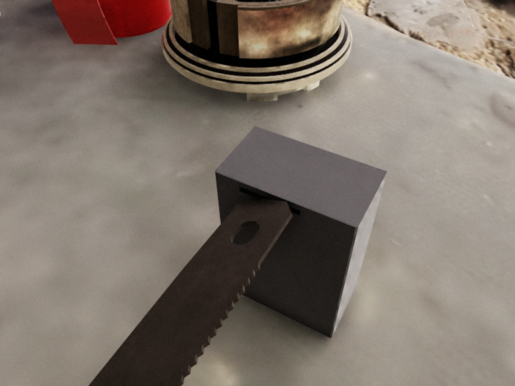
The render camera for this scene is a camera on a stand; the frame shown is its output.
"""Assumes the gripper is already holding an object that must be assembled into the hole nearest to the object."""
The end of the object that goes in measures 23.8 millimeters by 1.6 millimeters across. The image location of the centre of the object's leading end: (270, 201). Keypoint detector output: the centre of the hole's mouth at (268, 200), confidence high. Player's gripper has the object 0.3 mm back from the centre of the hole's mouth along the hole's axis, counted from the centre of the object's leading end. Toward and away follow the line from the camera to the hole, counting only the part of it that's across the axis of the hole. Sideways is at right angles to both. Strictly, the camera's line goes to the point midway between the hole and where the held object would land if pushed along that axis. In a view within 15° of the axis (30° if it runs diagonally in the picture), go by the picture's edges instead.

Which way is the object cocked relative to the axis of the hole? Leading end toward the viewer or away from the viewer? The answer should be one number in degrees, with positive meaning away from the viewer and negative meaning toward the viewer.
0
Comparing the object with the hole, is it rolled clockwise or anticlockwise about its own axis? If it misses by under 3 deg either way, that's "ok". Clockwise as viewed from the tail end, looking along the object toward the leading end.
Anticlockwise
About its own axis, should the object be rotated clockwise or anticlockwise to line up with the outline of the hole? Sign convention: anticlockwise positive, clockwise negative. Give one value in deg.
-20
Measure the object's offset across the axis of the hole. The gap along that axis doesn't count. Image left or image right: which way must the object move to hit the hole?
Image left
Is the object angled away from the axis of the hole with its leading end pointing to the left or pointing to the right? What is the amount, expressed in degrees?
0 deg
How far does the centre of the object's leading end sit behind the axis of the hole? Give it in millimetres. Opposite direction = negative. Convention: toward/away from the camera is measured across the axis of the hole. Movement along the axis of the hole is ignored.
-0.8
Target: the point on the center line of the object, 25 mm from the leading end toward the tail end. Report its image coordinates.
(233, 251)
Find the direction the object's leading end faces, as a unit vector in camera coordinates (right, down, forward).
[0.49, -0.63, 0.60]
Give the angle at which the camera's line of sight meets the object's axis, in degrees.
53
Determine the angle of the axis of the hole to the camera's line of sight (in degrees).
53
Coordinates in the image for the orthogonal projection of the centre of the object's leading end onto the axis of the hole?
(268, 201)
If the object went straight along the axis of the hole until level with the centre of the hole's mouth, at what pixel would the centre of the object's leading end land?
(271, 200)
